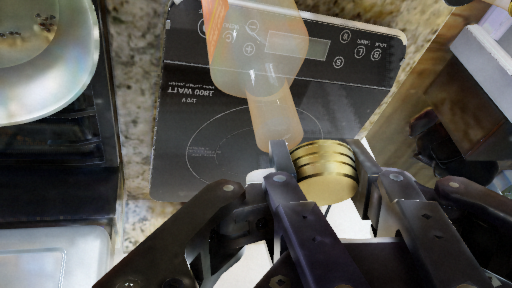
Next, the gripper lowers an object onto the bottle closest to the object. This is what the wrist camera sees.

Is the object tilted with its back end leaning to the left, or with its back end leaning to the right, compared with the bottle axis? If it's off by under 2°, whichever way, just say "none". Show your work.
Leading end at x=318, y=158
10 mm back along its center line: x=321, y=178
If it were straight, that would be at x=324, y=177
The difference has a component of 3.4 px to the left
At about 2.32 px/mm, that's 3.4 / 2.32 = 1.5 mm
Its back end leans asin(1.5 / 10) = 9° that way, so its leading end points to the right
=> Left
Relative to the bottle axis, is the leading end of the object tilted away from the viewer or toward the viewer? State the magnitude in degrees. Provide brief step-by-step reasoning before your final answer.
Leading end at x=318, y=158
10 mm back along its center line: x=321, y=178
If it were straight, that would be at x=324, y=177
The difference has a component of 0.3 px away from the viewer
At about 1.14 px/mm, that's 0.3 / 1.14 = 0.3 mm
Its back end leans asin(0.3 / 10) = 2° that way, so its leading end points toward the viewer
=> 2° toward
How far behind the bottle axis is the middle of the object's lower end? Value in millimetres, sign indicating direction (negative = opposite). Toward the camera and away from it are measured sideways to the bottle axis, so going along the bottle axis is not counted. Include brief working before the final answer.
Leading end at x=318, y=158, bottle at x=280, y=138
Gap along the axis ≈ 23.4 mm
Pushed straight on, it lands at x=305, y=120
Its miss has a component of 9.6 px toward the viewer
Scale that way ≈ 1.22 px/mm
Offset = 9.6 / 1.22 = 7.9 mm
=> -7.9
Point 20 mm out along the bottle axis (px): x=288, y=170
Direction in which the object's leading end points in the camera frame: [-0.03, -0.82, 0.57]
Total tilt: 9°
